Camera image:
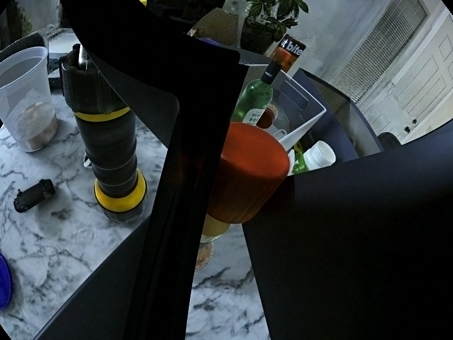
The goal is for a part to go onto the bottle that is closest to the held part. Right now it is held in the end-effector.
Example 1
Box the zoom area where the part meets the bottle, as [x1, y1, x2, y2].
[130, 90, 290, 250]
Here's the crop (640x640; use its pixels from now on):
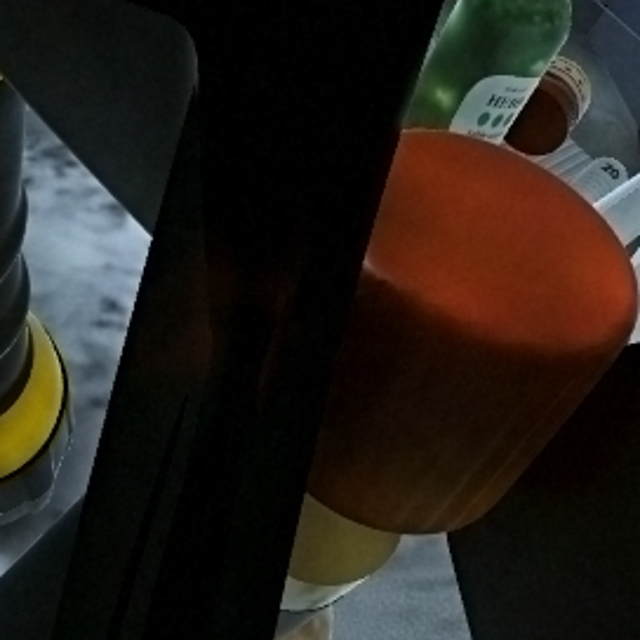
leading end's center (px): (391, 414)
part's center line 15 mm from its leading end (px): (460, 293)
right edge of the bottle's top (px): (406, 511)
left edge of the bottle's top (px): (235, 487)
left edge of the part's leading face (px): (255, 391)
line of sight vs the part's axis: 42°
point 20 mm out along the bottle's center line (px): (384, 430)
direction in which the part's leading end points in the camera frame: [-0.33, 0.67, 0.67]
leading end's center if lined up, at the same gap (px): (405, 405)
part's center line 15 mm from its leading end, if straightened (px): (467, 322)
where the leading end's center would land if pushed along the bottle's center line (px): (312, 507)

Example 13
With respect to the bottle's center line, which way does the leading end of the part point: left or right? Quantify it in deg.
1° right

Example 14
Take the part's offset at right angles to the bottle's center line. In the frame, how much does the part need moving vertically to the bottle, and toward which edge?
1 mm, toward the top edge

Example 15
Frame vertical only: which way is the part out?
Toward the bottom

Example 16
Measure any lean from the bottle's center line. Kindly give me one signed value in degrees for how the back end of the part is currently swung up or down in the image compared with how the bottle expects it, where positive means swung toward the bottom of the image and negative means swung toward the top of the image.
-10°

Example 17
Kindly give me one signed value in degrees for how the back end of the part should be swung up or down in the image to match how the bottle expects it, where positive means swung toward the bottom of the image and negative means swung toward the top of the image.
+10°
